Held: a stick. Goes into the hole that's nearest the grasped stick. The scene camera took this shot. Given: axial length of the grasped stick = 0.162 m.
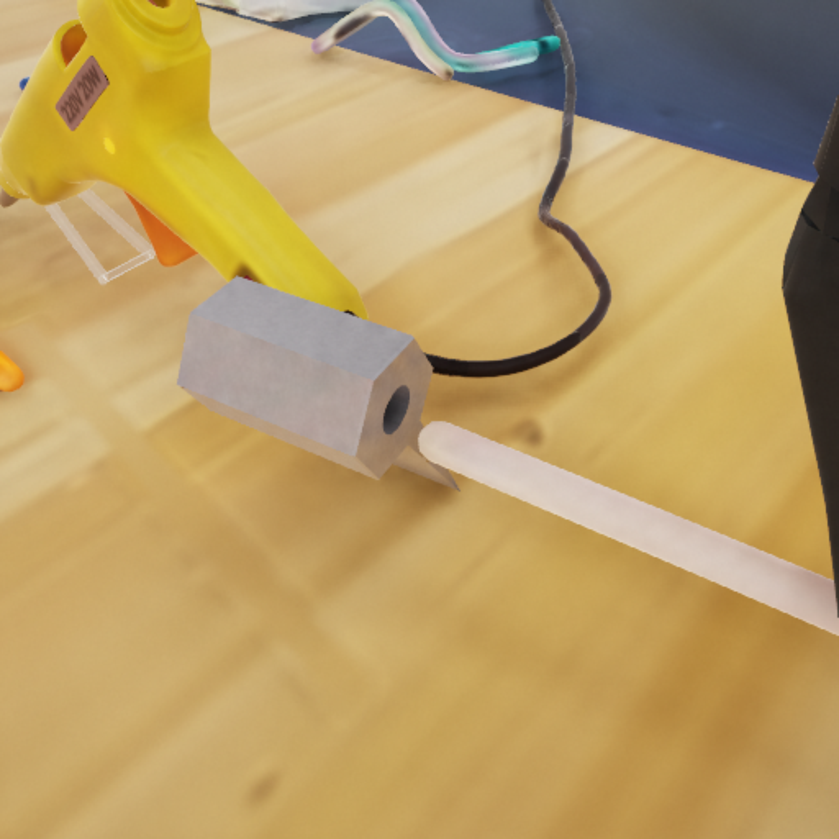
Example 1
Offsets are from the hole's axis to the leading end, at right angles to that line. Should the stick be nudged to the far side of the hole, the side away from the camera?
No
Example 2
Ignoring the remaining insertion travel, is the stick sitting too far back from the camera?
Yes.
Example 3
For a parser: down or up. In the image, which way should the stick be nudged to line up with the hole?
up
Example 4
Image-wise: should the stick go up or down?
Up
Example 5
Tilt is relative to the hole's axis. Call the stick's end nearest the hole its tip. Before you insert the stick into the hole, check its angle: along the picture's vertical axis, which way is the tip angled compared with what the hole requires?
Up
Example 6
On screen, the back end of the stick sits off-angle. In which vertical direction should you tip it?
Up
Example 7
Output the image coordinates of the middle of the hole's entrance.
x=396, y=410
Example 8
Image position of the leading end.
x=422, y=434
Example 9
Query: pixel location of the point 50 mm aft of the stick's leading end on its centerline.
x=681, y=545
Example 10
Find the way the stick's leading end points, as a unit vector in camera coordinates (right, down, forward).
[-0.86, -0.36, 0.35]
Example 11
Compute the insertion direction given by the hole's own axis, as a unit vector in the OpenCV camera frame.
[-0.87, -0.33, 0.38]
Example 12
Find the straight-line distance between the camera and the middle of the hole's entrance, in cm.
16.8 cm
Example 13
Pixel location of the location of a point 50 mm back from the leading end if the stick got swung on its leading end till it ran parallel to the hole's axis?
x=684, y=535
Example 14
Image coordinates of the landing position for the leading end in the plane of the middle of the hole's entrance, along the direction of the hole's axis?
x=404, y=427
